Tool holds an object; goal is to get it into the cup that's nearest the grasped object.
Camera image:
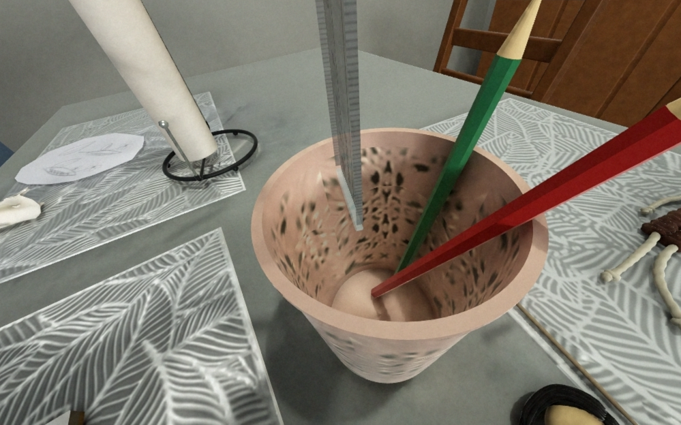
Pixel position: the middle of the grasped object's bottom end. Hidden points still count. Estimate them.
(348, 200)
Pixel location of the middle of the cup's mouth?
(385, 191)
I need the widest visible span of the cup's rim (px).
271
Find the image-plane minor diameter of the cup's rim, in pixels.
190
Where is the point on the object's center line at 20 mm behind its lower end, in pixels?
(343, 147)
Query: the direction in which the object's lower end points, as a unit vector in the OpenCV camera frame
[0.07, 0.70, 0.71]
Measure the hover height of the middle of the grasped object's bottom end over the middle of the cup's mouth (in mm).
2
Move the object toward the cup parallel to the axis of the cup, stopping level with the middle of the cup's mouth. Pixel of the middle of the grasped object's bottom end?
(348, 204)
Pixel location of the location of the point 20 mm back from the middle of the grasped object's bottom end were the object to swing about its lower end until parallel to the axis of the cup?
(341, 147)
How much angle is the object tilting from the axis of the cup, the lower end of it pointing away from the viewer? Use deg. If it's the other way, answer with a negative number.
0
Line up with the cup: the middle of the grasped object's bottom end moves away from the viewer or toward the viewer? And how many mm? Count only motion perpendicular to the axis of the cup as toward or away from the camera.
6 mm away
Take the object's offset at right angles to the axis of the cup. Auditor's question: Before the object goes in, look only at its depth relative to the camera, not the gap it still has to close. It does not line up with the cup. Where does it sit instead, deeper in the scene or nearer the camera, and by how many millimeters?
Nearer the camera, 6 mm
